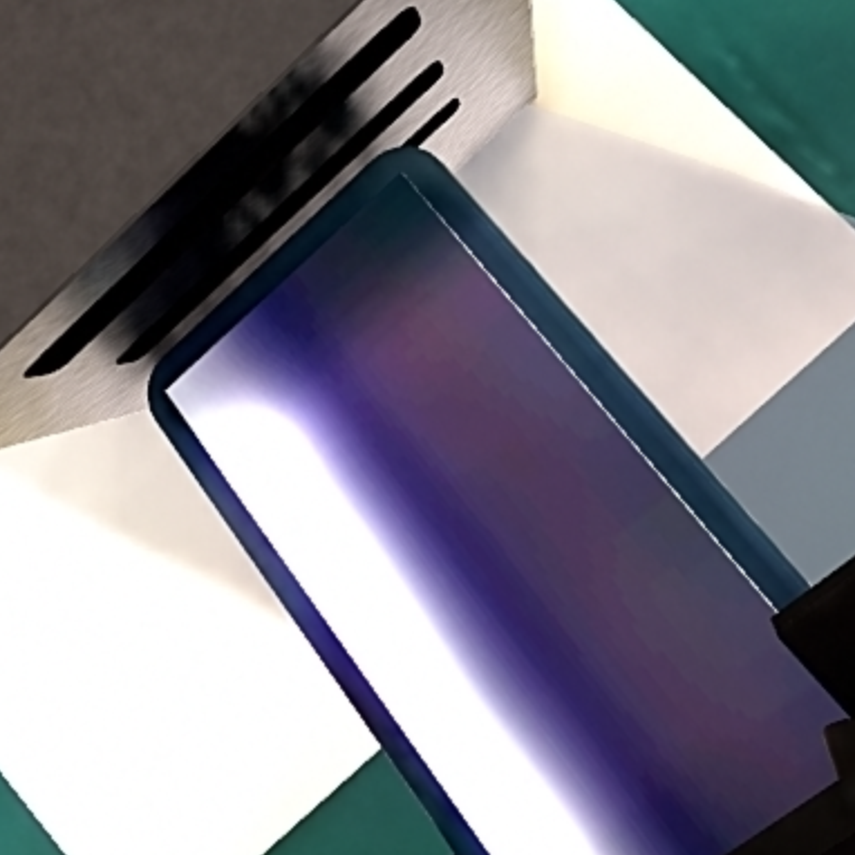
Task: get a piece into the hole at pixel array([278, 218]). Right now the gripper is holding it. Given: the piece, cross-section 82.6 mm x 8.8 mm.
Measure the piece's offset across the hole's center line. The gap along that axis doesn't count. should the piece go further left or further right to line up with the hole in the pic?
further right
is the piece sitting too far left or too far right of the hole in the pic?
too far left
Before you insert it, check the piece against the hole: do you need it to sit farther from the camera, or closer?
Closer
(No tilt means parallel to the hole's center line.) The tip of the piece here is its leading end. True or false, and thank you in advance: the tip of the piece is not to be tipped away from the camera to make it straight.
True
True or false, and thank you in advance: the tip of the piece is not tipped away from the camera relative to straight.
False
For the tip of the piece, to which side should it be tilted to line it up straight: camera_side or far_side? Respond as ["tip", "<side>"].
["tip", "camera_side"]
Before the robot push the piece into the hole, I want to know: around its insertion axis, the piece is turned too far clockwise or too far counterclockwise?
Too far counterclockwise
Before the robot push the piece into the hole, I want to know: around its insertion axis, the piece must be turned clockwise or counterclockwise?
Clockwise
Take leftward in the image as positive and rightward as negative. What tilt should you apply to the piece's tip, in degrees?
3°
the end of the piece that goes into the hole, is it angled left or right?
right
